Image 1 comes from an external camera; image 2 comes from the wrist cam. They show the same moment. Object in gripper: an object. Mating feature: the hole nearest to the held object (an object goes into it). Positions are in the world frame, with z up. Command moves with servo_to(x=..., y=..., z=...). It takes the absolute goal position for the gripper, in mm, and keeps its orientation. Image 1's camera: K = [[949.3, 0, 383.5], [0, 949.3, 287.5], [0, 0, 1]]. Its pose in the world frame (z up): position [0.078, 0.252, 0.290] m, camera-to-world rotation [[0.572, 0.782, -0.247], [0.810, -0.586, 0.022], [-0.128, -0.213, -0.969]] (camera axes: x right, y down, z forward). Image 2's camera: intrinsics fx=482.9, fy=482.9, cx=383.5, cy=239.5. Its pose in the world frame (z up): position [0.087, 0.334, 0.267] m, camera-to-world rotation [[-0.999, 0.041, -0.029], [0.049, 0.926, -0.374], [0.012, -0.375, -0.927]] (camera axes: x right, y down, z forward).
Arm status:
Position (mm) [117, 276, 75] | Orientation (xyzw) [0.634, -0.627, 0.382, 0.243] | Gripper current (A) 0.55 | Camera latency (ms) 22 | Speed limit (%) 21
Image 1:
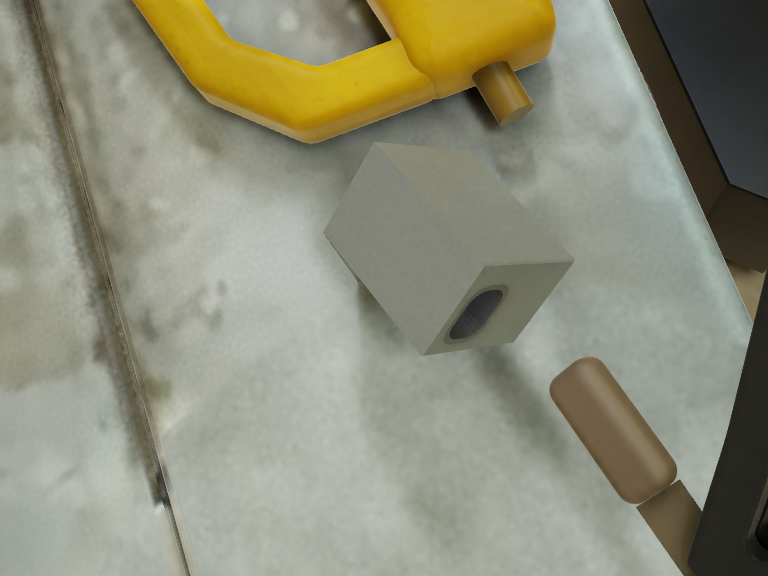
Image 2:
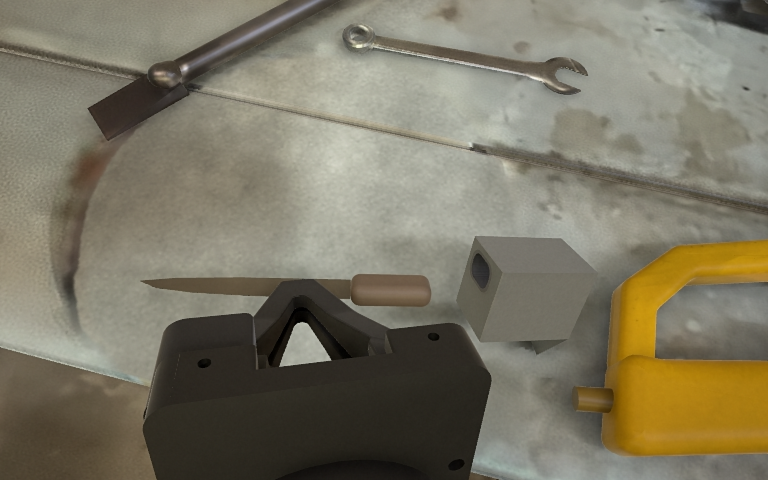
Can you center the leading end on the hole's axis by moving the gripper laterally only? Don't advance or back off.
servo_to(x=117, y=268, z=77)
